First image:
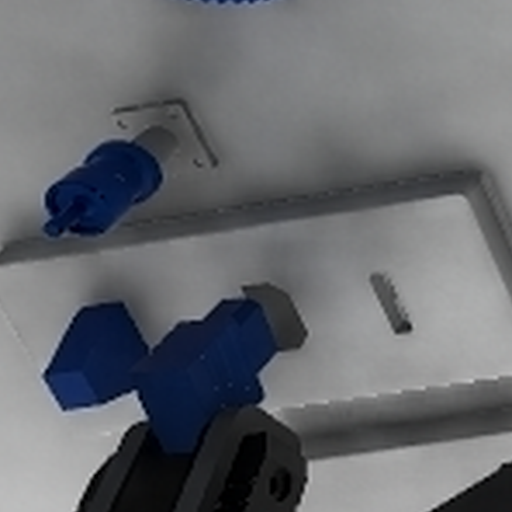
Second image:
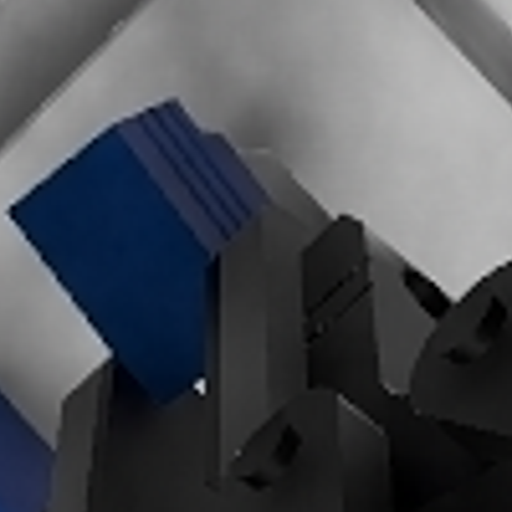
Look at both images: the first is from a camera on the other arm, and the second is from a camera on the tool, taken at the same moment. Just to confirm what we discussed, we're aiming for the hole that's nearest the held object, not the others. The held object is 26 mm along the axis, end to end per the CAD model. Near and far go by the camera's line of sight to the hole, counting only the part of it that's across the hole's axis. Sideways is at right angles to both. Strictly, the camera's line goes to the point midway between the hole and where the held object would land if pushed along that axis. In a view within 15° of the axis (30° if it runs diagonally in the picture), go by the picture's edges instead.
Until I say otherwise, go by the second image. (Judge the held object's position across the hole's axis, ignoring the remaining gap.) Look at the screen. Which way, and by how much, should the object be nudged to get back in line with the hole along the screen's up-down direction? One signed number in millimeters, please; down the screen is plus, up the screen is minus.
+3.2 mm

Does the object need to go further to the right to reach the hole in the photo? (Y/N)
Y

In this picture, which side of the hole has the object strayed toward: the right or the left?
It has strayed toward the left.

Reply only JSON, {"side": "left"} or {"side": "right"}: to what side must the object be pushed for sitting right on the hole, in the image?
{"side": "right"}
